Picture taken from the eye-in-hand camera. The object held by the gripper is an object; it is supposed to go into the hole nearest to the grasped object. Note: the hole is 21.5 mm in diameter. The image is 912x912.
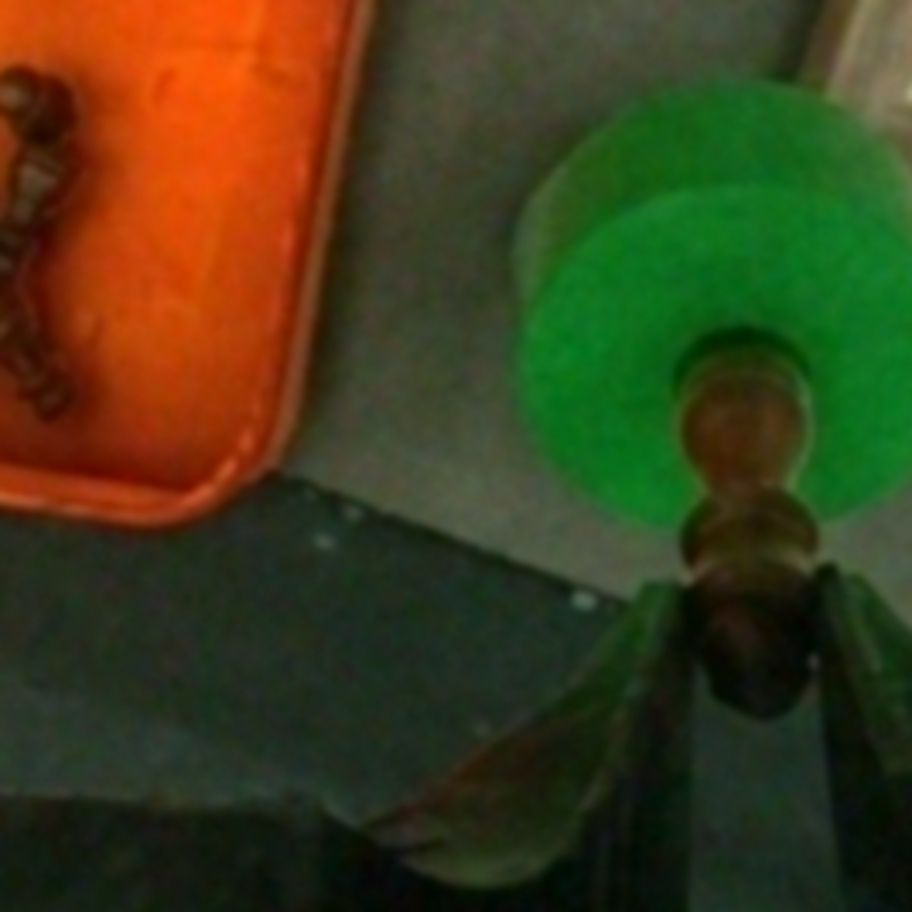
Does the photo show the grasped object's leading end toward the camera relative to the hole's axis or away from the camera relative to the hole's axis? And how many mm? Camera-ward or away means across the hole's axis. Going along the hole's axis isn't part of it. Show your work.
Leading end at [743, 401], hole at [741, 382]
Gap along the axis ≈ 15.2 mm
Pushed straight in, it lands at [739, 337]
Its miss has a component of 45.8 px toward the camera
Scale that way ≈ 5.28 px/mm
Offset = 45.8 / 5.28 = 8.7 mm
Answer: toward, 8.7 mm
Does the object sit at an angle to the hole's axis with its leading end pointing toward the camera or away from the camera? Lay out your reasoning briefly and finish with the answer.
Leading end at [743, 401]
50 mm back along its center line: [755, 662]
If it were straight, that would be at [762, 683]
The difference has a component of 21.3 px toward the camera
At about 5.67 px/mm, that's 21.3 / 5.67 = 3.8 mm
Its tail end leans asin(3.8 / 50) = 4° that way, so its leading end points away from the camera
Answer: away
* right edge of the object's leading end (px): [808, 397]
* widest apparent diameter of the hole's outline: 140 px
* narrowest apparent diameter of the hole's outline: 110 px
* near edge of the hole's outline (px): [738, 325]
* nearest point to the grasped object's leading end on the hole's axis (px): [745, 447]
